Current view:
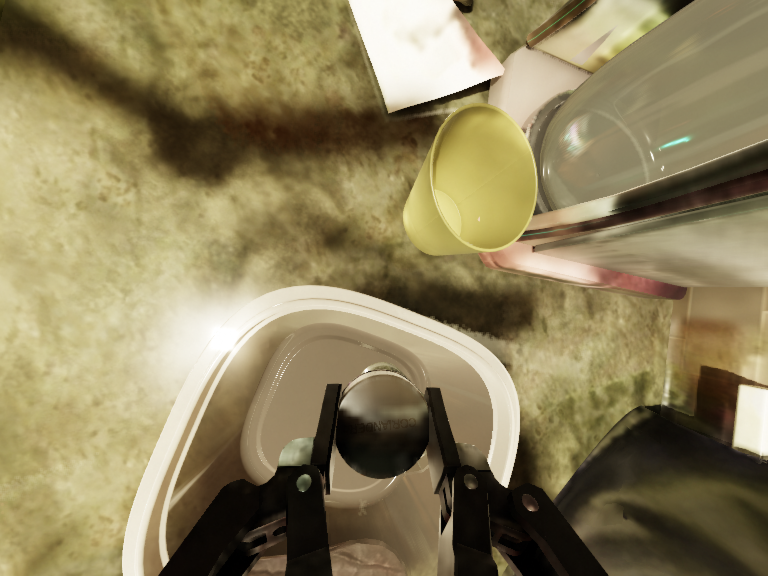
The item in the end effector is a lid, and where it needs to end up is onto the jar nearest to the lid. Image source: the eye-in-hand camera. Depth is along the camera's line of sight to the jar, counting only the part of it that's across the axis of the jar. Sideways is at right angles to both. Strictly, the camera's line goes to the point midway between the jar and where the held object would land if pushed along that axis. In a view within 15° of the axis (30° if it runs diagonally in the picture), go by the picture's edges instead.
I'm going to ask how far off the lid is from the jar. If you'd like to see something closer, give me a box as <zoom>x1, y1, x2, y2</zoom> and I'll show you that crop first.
<zoom>290, 300, 560, 570</zoom>
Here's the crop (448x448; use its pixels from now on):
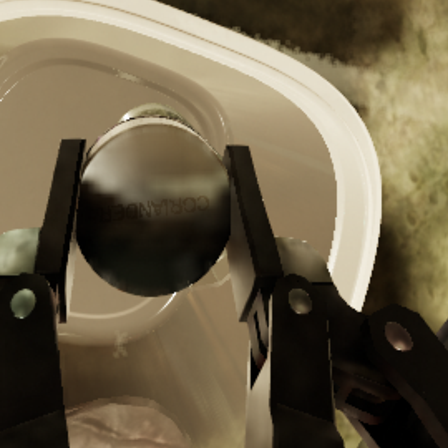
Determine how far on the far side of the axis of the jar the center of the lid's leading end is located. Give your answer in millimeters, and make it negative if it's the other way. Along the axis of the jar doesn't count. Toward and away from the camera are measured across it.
-25
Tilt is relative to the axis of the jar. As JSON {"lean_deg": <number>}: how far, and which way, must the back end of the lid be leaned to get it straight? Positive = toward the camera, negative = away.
{"lean_deg": -12}
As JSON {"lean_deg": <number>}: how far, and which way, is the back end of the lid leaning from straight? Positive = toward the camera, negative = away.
{"lean_deg": 12}
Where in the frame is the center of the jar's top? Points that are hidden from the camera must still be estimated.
(203, 232)
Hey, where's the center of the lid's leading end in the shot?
(150, 192)
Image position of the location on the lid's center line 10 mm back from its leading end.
(152, 202)
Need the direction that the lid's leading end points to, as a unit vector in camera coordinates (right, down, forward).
[-0.08, 0.17, 0.98]
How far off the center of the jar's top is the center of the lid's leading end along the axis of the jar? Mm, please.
8 mm
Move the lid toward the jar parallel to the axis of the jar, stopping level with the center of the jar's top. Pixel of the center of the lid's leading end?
(145, 181)
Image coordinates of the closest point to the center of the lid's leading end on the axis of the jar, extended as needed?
(211, 245)
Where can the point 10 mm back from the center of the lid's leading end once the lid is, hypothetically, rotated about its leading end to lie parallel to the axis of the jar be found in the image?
(157, 208)
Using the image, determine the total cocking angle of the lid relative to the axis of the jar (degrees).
13°
